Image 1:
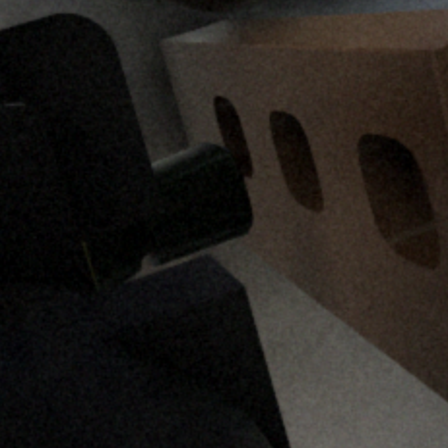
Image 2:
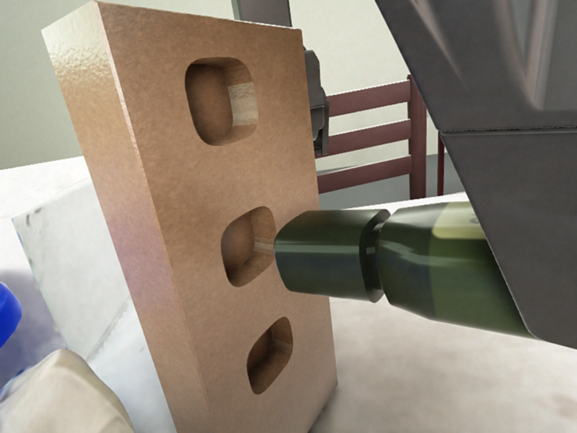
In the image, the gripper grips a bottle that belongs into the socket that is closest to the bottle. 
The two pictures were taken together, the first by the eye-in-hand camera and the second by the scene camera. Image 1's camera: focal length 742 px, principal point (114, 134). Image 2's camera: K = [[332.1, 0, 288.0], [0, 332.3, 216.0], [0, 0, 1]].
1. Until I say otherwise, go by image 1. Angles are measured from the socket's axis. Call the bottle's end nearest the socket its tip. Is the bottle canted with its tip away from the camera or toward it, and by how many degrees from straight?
Tip away from the camera, 7°
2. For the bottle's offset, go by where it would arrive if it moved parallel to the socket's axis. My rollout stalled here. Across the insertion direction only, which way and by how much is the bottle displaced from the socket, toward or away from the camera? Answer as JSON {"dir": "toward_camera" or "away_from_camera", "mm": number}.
{"dir": "toward_camera", "mm": 1.7}
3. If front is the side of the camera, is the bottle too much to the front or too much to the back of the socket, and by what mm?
Too much to the front, 1.7 mm.
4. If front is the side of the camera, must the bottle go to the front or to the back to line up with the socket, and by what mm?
To the back, 1.7 mm.
